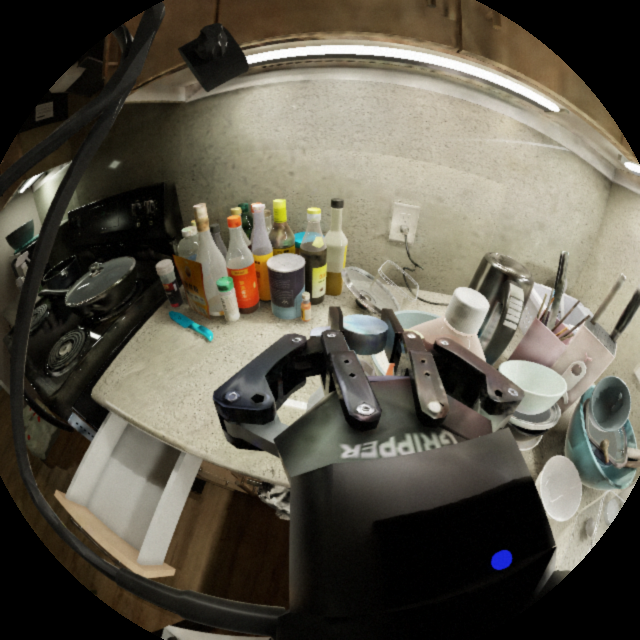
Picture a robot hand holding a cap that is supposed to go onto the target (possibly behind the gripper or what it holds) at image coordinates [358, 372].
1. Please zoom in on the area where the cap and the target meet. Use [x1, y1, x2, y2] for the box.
[310, 310, 420, 420]
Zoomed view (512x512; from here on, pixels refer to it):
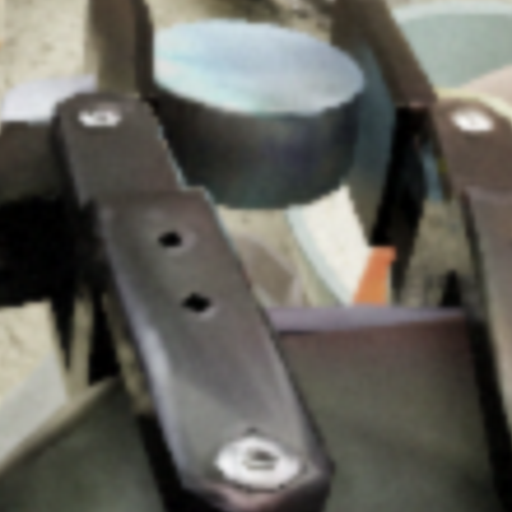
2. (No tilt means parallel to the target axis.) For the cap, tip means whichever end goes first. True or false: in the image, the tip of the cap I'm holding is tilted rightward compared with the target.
True
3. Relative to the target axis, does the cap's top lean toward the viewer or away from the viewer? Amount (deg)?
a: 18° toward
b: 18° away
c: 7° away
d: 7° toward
b
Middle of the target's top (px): (224, 289)
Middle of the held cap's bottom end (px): (237, 154)
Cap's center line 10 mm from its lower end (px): (246, 90)
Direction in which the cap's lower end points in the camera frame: [-0.05, 0.92, 0.38]
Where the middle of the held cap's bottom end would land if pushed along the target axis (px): (211, 278)
